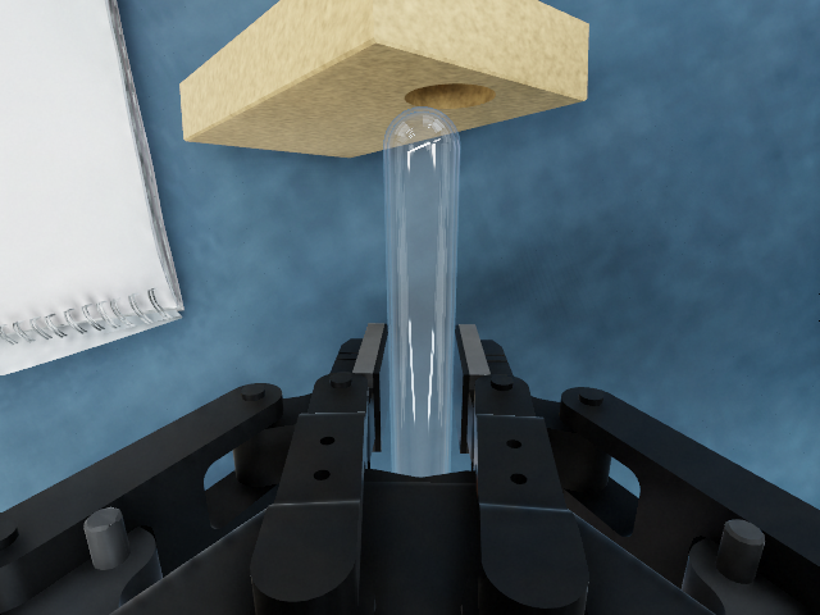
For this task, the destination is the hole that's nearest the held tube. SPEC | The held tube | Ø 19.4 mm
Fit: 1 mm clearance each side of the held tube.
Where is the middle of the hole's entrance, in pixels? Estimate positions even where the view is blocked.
[449, 97]
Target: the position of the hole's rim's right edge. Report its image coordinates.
[495, 95]
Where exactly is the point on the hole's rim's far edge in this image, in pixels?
[448, 108]
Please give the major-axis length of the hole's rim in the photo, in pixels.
92 px
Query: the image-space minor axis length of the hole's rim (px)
25 px
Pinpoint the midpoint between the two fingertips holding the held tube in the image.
[421, 362]
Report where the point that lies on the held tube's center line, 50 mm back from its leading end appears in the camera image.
[421, 296]
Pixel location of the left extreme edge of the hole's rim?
[404, 98]
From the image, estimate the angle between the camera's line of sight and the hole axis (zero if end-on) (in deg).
75 degrees
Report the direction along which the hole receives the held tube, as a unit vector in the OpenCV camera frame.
[-0.02, -0.99, -0.13]
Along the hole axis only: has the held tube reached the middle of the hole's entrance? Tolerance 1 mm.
yes
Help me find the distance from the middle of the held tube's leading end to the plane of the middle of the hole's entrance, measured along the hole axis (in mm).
0.9 mm
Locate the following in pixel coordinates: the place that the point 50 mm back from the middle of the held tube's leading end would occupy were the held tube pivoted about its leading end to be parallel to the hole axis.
[424, 310]
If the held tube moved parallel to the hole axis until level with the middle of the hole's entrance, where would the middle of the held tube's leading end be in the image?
[421, 102]
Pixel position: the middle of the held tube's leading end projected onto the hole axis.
[449, 101]
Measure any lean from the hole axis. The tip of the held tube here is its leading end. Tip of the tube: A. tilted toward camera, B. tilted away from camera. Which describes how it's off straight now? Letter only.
A
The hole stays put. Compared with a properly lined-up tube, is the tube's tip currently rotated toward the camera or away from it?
The tip is rotated 16° toward the camera.
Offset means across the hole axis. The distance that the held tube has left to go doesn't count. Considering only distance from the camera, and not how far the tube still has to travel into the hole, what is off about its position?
It is too far from the camera
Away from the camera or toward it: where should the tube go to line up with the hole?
Toward it
